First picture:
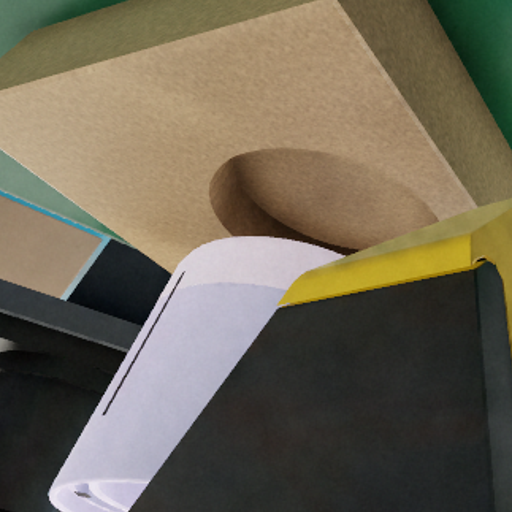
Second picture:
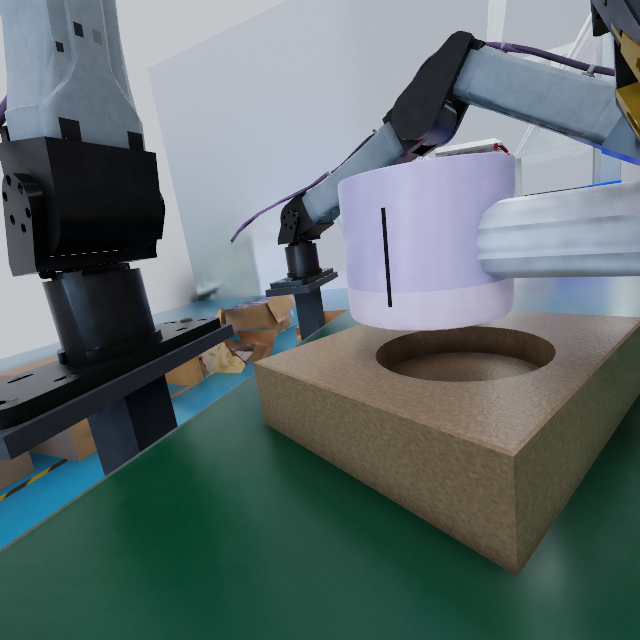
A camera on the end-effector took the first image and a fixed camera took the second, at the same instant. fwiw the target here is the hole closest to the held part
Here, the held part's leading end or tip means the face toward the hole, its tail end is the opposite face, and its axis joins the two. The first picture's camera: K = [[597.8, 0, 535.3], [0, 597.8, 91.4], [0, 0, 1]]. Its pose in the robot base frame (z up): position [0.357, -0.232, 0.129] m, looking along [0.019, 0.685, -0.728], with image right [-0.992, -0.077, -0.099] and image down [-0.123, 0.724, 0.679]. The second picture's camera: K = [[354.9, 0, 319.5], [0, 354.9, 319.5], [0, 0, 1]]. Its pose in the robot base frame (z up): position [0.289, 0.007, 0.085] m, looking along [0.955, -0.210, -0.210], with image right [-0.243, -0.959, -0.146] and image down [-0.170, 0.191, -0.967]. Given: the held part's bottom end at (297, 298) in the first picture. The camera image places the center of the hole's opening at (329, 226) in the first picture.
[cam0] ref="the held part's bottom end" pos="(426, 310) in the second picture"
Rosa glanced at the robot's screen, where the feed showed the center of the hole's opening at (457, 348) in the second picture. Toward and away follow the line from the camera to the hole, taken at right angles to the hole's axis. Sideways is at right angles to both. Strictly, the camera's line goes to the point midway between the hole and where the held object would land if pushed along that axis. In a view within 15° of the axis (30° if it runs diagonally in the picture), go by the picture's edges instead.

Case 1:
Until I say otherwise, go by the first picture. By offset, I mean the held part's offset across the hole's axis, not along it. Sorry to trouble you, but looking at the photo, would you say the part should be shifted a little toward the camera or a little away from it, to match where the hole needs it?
toward

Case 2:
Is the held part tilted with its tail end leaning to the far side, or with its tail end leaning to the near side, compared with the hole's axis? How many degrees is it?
2° to the near side

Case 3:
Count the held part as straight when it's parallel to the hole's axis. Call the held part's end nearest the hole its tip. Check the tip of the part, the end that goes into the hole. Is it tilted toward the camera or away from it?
Away from it

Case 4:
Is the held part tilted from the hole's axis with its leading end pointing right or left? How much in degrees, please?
1° left

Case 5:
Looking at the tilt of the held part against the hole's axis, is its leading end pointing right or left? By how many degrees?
1° left
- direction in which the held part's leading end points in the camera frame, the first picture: [0.06, -0.67, 0.74]
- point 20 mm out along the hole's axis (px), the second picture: (454, 302)
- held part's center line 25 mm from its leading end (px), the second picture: (424, 249)
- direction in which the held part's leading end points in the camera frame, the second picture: [0.12, 0.96, 0.24]
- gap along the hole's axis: 18 mm
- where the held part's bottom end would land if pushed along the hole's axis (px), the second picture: (430, 350)
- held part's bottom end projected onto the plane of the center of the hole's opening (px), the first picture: (320, 243)

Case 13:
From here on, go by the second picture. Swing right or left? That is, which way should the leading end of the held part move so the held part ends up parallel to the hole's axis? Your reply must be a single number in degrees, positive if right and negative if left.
2
